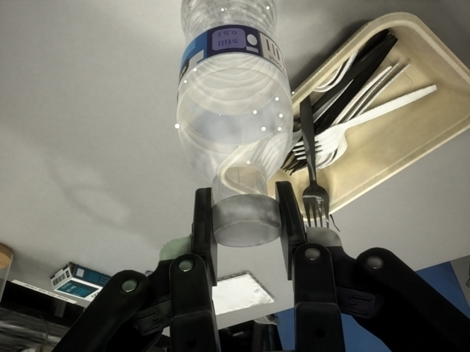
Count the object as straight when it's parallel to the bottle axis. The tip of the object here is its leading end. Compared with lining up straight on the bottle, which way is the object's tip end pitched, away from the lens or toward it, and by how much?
Toward the lens, 10°
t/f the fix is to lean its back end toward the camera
true
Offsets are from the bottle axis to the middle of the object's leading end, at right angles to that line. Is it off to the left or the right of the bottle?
right
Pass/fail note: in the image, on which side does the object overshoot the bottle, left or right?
Right
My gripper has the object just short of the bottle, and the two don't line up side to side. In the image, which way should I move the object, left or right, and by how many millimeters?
Left, 2 mm
